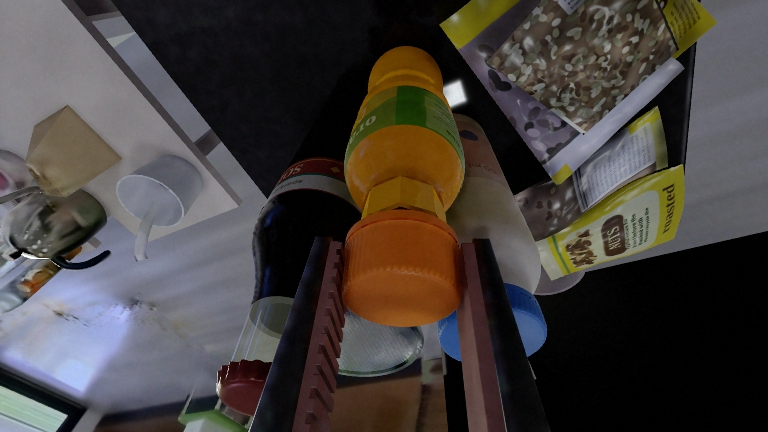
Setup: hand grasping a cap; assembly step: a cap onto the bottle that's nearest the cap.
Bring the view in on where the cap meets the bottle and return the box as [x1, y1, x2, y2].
[330, 180, 490, 340]
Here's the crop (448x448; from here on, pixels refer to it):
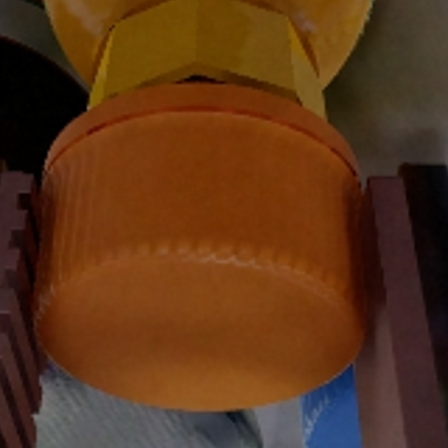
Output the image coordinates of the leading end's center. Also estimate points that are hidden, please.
[200, 189]
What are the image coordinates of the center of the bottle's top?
[203, 166]
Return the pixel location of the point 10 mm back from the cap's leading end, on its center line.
[198, 274]
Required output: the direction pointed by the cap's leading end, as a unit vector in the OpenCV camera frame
[0.05, -0.74, 0.67]
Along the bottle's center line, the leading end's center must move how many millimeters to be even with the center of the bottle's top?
3.5 mm
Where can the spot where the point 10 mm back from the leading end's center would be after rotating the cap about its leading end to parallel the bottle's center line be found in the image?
[198, 262]
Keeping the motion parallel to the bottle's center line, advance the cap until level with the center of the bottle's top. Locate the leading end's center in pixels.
[200, 167]
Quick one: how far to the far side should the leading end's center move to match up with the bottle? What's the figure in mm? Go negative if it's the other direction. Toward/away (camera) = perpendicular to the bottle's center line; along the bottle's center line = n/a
-0.1
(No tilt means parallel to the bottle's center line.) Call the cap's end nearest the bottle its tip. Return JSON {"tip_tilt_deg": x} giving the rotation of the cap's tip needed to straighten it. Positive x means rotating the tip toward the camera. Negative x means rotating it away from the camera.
{"tip_tilt_deg": -10}
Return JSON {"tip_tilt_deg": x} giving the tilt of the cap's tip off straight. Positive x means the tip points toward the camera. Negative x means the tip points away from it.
{"tip_tilt_deg": 10}
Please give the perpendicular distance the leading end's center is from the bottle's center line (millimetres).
0.3
